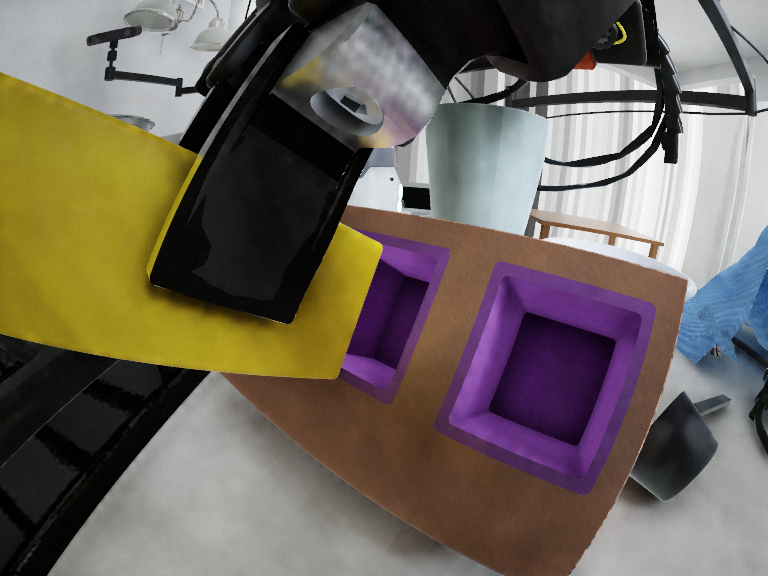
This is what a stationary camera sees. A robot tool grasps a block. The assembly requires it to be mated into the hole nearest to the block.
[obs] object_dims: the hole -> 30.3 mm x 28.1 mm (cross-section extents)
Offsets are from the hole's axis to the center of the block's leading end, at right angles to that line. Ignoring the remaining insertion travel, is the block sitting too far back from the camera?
Yes.
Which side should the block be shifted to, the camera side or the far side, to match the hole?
The camera side, 6 mm.
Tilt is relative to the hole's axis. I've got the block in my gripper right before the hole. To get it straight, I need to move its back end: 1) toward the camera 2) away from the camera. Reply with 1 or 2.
1
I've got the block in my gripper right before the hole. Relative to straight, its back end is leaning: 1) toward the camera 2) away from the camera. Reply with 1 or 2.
2
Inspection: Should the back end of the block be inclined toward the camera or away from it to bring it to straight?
The back end should be inclined 5° toward the camera.
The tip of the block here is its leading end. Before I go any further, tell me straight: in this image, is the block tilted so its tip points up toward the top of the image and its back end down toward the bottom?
Yes
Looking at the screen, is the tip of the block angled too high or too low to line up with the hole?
Too high
